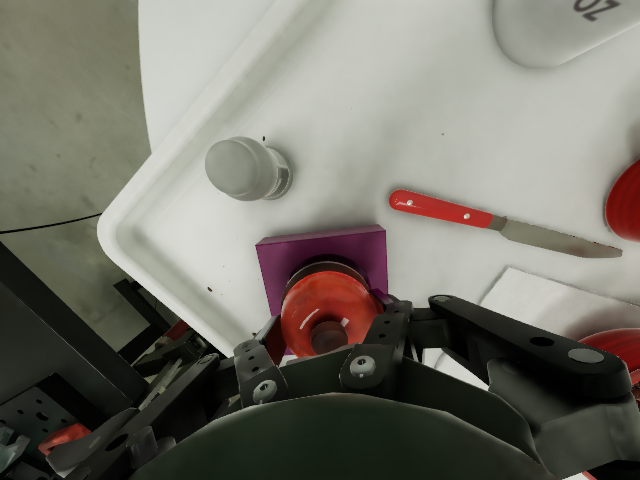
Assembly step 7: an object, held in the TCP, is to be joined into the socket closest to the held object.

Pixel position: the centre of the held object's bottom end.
[326, 305]

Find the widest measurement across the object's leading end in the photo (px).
90 px

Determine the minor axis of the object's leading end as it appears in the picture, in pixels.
85 px

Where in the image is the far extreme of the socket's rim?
[327, 329]

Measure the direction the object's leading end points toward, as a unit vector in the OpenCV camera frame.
[-0.01, -0.12, 0.99]

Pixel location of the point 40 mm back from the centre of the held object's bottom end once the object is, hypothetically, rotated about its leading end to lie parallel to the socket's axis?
[326, 344]

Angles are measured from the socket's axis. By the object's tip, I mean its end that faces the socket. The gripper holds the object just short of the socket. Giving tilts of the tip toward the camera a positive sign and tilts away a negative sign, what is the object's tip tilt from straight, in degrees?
-9°

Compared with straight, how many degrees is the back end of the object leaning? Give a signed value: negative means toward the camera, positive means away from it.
-9°

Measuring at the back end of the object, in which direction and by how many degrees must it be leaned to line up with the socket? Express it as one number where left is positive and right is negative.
+3°

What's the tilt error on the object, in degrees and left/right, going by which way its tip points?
3° left
